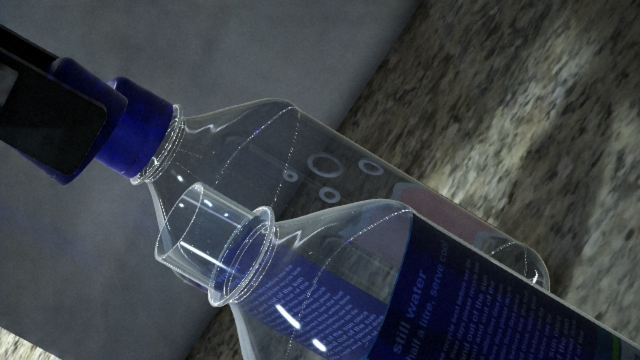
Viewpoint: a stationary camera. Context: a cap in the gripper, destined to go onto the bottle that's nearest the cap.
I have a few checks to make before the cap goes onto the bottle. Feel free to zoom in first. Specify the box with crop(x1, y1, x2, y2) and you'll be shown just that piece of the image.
crop(10, 0, 320, 310)
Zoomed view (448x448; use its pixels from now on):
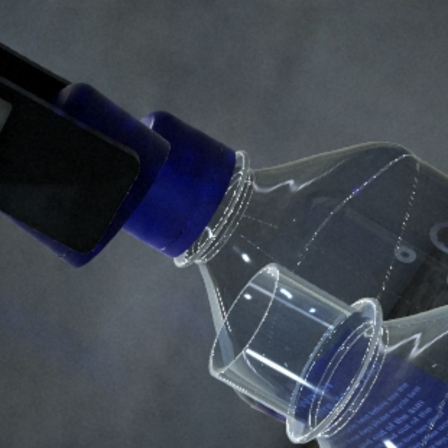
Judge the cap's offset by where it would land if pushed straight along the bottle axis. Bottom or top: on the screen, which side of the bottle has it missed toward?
top
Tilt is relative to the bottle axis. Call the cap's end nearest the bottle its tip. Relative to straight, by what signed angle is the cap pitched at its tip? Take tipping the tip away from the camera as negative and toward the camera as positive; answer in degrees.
+3°
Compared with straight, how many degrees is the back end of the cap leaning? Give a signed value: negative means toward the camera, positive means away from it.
+3°
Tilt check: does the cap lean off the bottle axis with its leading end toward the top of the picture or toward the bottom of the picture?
down
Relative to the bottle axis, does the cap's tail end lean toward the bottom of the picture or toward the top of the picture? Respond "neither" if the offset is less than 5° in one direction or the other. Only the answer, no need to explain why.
up
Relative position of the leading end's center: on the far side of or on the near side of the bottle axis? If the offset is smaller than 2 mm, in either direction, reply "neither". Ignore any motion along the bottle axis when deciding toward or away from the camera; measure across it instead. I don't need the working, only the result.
far side
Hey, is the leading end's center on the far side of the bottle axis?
yes
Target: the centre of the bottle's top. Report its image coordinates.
(244, 319)
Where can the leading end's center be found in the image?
(122, 205)
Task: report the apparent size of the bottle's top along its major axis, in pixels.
131 px
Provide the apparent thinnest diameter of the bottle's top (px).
36 px
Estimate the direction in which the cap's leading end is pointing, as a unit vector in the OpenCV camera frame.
[0.77, 0.59, 0.26]
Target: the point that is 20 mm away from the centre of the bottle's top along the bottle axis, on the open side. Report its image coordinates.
(157, 270)
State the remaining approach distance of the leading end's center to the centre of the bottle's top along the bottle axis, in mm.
30.5 mm
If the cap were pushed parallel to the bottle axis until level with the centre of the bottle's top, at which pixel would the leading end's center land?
(253, 281)
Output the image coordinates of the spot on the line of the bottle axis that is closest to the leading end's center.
(111, 243)
